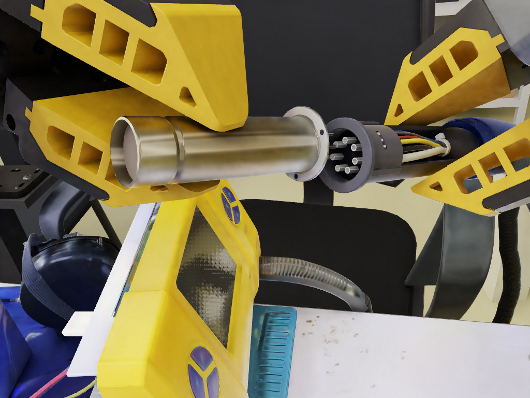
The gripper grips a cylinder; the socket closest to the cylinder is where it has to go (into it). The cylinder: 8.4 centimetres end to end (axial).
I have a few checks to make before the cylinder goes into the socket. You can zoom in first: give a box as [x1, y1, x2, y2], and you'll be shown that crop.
[190, 50, 380, 240]
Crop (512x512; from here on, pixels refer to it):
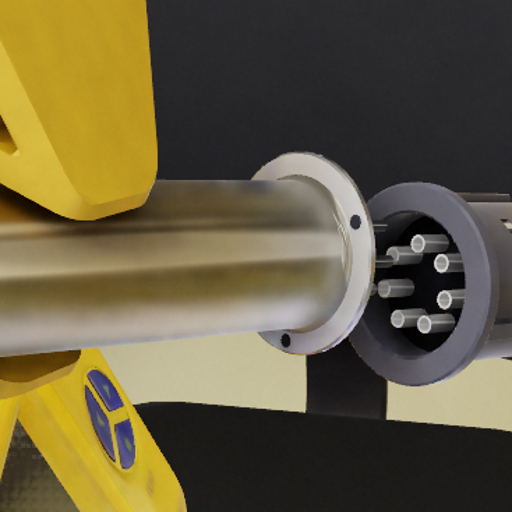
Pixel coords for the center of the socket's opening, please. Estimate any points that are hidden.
(407, 285)
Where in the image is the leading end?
(361, 251)
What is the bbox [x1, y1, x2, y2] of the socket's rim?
[355, 212, 463, 356]
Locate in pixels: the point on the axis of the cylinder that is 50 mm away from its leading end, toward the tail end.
(85, 264)
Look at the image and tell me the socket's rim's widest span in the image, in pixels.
144 px
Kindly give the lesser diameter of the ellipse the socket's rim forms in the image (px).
107 px
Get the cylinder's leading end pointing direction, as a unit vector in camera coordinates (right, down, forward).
[0.77, -0.11, 0.63]
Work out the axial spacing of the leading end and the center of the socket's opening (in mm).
3 mm
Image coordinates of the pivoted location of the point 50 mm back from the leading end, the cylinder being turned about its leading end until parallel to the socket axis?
(81, 261)
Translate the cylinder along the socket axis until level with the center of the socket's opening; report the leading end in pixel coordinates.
(374, 251)
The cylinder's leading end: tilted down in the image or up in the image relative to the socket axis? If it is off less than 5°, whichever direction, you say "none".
none
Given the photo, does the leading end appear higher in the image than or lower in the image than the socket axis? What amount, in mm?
Higher, 5 mm
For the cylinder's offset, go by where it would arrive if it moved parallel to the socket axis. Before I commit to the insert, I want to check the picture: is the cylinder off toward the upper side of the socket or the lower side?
It's off toward the upper side in the picture.
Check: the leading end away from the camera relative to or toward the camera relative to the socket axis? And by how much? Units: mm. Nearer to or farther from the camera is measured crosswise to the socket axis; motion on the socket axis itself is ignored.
Away, 6 mm
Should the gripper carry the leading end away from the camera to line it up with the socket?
No
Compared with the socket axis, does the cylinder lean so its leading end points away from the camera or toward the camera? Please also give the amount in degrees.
Away, 1°
